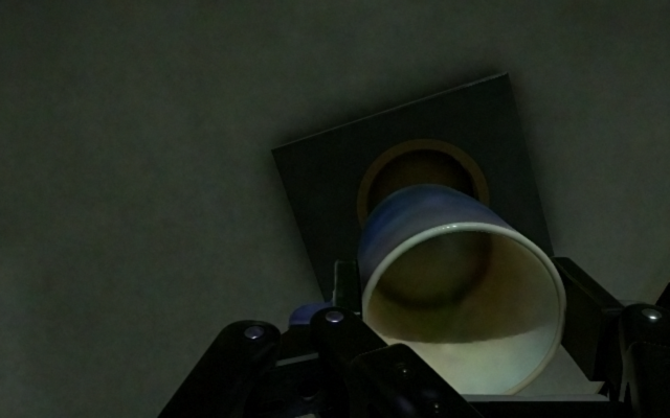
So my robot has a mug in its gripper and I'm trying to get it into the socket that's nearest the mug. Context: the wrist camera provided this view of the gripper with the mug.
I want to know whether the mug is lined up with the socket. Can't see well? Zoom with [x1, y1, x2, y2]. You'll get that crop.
[300, 80, 560, 340]
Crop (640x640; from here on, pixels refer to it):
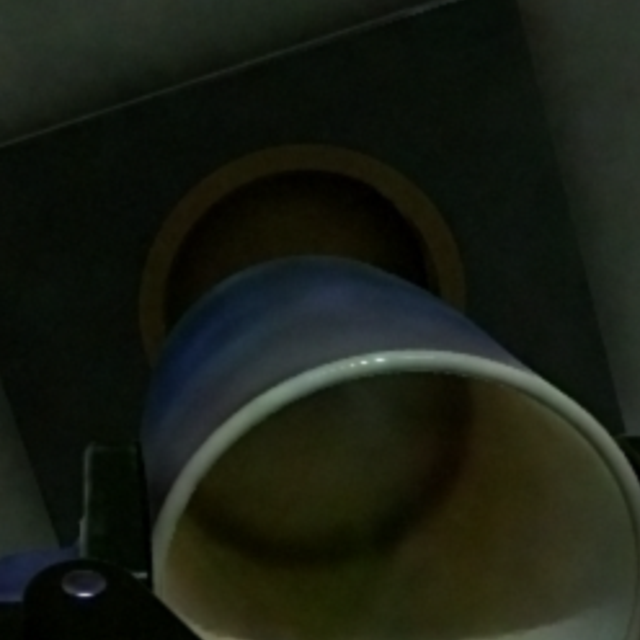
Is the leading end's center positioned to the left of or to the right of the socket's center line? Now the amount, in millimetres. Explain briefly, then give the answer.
Leading end at (303, 406), socket at (301, 307)
Gap along the axis ≈ 65.9 mm
Pushed straight in, it lands at (263, 325)
Its miss has a component of 37.5 px to the left
Scale that way ≈ 4.49 px/mm
Offset = 37.5 / 4.49 = 8.4 mm
So: left, 8.4 mm
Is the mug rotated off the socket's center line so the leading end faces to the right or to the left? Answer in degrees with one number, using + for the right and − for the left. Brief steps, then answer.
Leading end at (303, 406)
50 mm back along its center line: (369, 537)
If it were straight, that would be at (356, 511)
The difference has a component of 14.6 px to the right
At about 7.65 px/mm, that's 14.6 / 7.65 = 1.9 mm
Its rear end leans asin(1.9 / 50) = 2° that way, so its leading end points to the left
So: -2
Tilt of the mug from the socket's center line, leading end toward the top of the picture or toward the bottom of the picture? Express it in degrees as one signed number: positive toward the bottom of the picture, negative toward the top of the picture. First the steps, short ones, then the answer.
Leading end at (303, 406)
50 mm back along its center line: (369, 537)
If it were straight, that would be at (356, 511)
The difference has a component of 26.1 px toward the bottom of the picture
At about 7.17 px/mm, that's 26.1 / 7.17 = 3.6 mm
Its rear end leans asin(3.6 / 50) = 4° that way, so its leading end points toward the top of the picture
So: -4
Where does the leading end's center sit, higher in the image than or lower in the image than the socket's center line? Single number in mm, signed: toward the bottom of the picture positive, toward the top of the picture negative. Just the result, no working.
4.1
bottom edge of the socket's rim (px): (296, 439)
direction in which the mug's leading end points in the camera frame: [0.00, -0.28, 0.96]
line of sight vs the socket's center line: 14°
